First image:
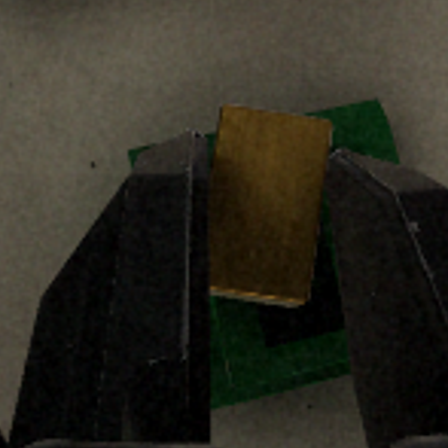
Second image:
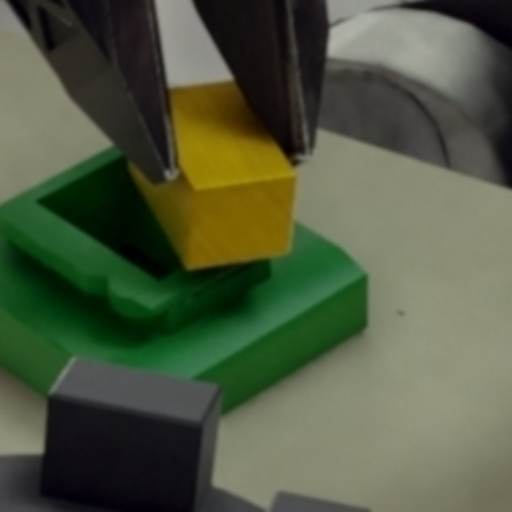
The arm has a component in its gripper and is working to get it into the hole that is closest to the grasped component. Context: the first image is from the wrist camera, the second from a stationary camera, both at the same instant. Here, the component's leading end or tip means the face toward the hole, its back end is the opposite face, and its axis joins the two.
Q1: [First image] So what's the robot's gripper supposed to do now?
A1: Swing the component's back end 5° right and 3° toward the bottom of the picture, pivoting on its leading end. Twist it 22° counterclockwise, as seen from its back end. Shift the component 7.3 mm right and 6.8 mm toward the bottom of the picture. Then guide it straight in.

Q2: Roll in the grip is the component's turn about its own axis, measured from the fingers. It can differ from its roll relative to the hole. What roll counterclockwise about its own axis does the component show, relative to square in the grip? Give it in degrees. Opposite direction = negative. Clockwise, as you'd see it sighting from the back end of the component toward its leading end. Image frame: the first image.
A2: -9

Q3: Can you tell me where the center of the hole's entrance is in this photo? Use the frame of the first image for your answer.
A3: (303, 260)

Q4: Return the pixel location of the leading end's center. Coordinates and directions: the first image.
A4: (258, 216)

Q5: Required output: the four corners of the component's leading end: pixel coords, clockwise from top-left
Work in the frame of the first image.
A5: (220, 126), (320, 142), (297, 308), (191, 291)

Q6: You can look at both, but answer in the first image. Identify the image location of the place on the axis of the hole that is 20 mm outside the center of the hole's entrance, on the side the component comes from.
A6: (335, 254)

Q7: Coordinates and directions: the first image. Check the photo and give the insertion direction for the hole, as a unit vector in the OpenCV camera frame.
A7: [-0.10, 0.27, 0.96]

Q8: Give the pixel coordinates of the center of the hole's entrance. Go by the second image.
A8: (140, 215)

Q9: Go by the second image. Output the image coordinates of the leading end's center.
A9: (207, 213)

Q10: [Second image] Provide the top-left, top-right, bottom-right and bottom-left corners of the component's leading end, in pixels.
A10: (125, 171), (227, 157), (291, 257), (185, 273)

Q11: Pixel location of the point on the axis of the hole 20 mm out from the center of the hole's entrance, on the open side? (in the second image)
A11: (134, 99)

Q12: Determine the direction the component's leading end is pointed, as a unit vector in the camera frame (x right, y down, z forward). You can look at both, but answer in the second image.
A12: [-0.09, 0.82, 0.56]

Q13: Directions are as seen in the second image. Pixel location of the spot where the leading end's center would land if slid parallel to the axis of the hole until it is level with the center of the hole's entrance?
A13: (207, 223)

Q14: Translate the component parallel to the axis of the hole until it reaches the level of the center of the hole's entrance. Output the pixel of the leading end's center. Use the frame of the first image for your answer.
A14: (256, 217)

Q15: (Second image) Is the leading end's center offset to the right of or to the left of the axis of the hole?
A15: Right

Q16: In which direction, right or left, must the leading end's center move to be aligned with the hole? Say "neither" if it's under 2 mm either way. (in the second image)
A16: Left

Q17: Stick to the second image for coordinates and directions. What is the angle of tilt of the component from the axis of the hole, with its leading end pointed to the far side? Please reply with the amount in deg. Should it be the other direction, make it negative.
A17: 0
